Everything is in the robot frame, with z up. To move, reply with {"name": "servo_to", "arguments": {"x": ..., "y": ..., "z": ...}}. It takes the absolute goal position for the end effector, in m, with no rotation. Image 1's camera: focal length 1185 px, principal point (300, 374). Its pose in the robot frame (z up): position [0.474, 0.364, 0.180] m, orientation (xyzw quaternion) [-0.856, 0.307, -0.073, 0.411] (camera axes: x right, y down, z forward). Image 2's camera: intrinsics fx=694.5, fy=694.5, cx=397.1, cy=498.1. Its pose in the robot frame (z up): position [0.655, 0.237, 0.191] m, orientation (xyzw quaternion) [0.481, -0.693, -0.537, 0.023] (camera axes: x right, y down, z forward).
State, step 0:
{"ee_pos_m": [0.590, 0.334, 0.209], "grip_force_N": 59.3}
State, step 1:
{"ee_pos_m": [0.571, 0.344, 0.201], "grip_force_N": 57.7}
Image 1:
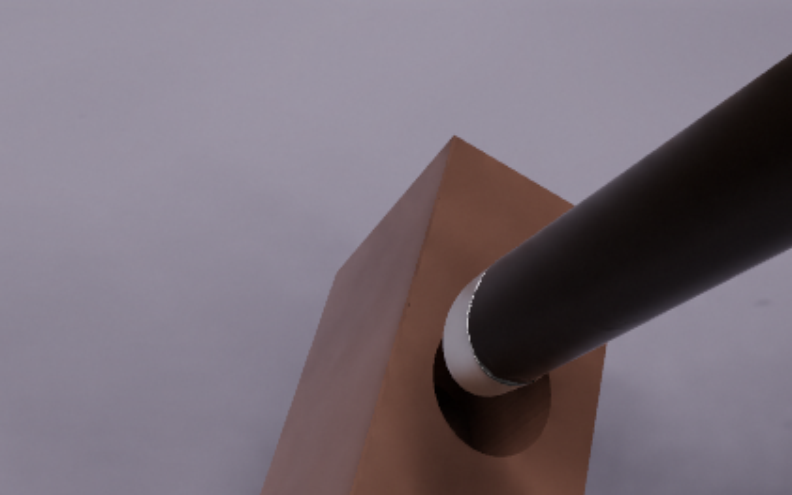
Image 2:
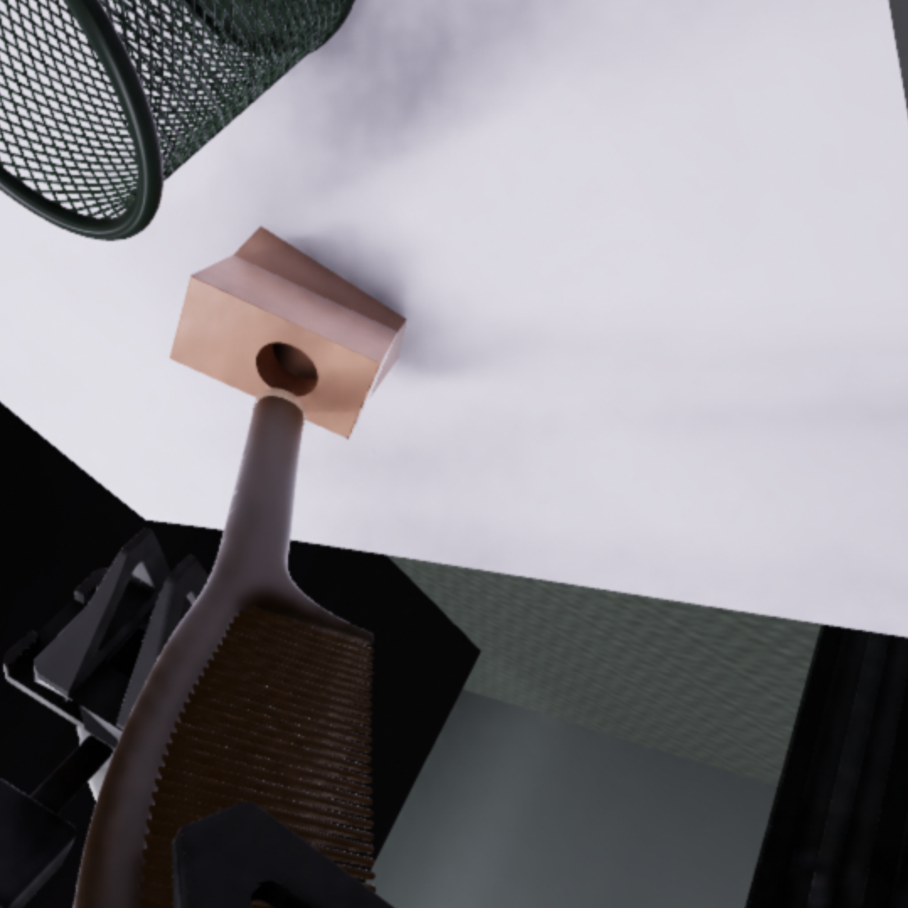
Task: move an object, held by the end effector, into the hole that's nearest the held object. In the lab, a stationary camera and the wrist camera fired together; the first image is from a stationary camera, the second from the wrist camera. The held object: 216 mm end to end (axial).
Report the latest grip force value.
57.7 N
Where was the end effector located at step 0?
[0.590, 0.334, 0.209]
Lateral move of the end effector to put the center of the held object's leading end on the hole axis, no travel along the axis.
{"name": "servo_to", "arguments": {"x": 0.579, "y": 0.341, "z": 0.197}}
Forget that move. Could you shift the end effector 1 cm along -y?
{"name": "servo_to", "arguments": {"x": 0.571, "y": 0.334, "z": 0.201}}
